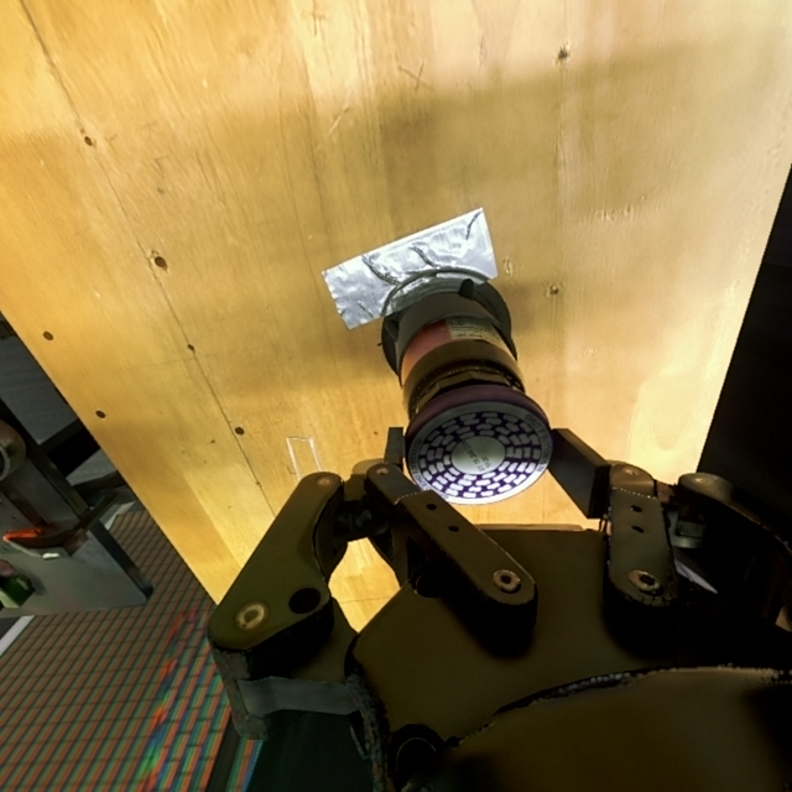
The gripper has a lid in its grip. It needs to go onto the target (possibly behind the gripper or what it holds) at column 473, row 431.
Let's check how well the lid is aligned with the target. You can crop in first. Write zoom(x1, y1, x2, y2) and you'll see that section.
zoom(340, 320, 610, 590)
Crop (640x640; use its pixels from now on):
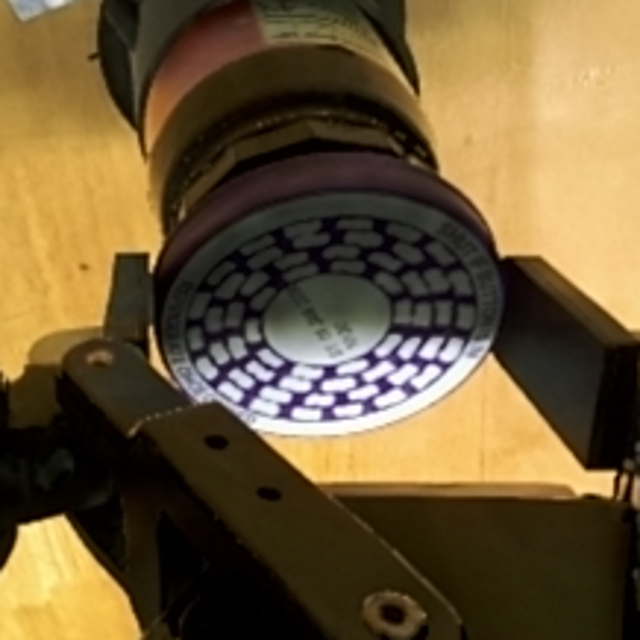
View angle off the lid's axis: 44 deg

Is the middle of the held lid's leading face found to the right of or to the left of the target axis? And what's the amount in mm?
Left, 0.7 mm

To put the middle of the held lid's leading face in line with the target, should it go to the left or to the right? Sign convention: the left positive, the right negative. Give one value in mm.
-0.7
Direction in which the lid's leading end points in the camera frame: [0.01, -0.57, 0.82]

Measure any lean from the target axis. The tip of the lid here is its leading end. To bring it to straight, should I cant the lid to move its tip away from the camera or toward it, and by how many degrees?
Tip away from the camera, 5°
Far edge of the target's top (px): x=343, y=365
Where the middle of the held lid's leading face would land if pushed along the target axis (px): x=308, y=251
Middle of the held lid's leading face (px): x=320, y=294
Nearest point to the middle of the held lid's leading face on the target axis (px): x=327, y=306

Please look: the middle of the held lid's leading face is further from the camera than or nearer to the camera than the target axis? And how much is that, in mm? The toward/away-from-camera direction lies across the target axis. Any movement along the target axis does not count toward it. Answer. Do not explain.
Nearer, 3.3 mm
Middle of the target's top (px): x=314, y=263

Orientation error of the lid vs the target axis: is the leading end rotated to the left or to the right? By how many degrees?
Right, 1 deg

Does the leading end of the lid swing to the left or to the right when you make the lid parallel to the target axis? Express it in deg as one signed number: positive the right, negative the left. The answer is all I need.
-1
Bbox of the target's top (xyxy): [173, 137, 460, 369]
